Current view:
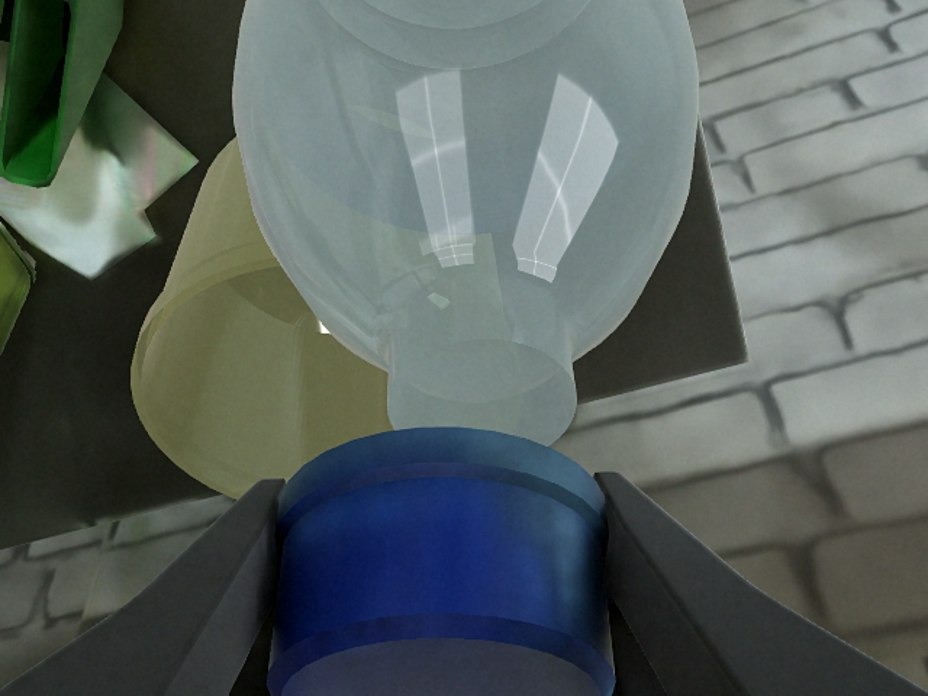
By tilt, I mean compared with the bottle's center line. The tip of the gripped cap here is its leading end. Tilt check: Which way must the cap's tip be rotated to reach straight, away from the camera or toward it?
The tip must be rotated 5.3° away from the camera.

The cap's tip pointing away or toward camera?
toward

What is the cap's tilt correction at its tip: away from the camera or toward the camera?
The tip needs 5.3° away from the camera.

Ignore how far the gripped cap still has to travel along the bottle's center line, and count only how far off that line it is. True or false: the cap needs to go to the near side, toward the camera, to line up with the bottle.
False

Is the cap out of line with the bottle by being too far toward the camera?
Yes

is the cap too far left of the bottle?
yes
